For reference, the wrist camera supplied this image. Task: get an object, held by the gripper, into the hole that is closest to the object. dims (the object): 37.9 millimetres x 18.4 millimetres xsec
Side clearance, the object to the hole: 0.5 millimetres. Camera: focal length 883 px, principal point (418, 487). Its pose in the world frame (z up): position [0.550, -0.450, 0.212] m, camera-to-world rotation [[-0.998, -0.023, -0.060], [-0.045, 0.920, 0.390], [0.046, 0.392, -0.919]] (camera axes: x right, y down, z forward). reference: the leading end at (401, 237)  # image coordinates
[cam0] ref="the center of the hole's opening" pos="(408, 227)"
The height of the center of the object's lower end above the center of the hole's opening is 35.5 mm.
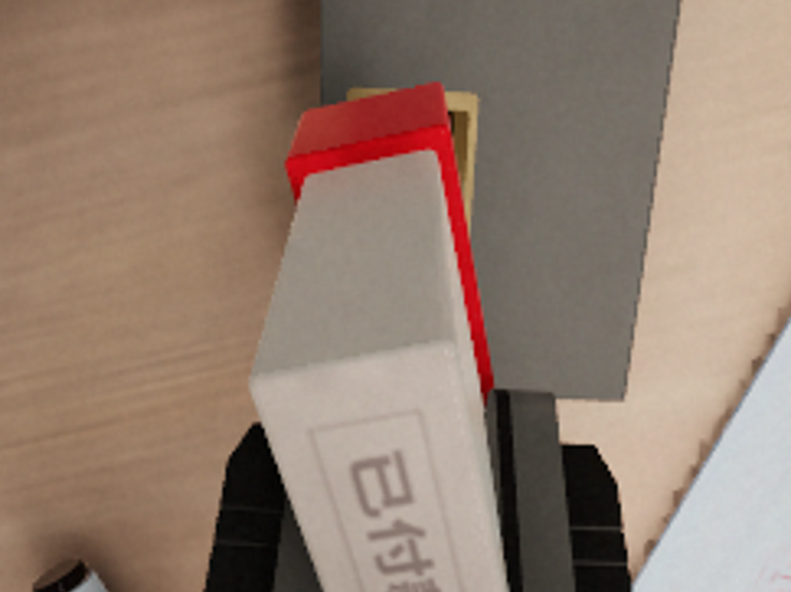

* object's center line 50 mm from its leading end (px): (401, 438)
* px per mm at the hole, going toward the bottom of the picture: 5.9
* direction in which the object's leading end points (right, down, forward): [-0.01, -0.60, 0.80]
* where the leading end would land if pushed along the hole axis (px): (396, 211)

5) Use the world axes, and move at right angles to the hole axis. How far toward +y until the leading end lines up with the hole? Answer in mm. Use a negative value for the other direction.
3

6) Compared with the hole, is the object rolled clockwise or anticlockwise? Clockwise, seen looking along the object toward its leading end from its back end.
anticlockwise

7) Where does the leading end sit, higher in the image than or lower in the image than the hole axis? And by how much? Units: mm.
higher, 3 mm

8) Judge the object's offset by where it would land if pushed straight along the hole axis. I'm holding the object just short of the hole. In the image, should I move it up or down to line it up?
down

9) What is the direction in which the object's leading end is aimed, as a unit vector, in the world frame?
[-0.02, -0.24, -0.97]

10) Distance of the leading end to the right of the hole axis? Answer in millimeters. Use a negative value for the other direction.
-2

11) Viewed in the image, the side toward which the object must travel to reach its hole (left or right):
Right

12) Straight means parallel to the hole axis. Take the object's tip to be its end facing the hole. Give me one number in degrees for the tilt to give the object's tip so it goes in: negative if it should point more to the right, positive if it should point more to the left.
+2°

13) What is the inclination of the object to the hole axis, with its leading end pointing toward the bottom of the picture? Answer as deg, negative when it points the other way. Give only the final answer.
-14

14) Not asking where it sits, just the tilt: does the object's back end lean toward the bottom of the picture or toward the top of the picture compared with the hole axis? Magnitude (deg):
down, 14°

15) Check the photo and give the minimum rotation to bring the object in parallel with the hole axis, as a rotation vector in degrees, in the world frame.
[14, -1, 0]
